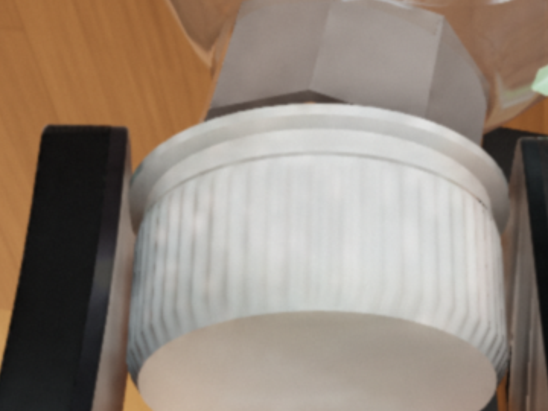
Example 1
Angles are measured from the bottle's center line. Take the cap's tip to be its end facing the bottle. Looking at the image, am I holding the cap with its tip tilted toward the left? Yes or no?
Yes

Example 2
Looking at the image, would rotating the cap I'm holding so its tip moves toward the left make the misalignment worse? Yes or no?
Yes

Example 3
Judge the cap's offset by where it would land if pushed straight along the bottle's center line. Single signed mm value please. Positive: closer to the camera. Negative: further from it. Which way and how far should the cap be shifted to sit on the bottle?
-2.9

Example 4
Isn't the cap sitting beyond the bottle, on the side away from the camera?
No

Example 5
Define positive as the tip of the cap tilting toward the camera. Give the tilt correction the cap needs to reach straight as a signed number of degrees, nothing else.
-3
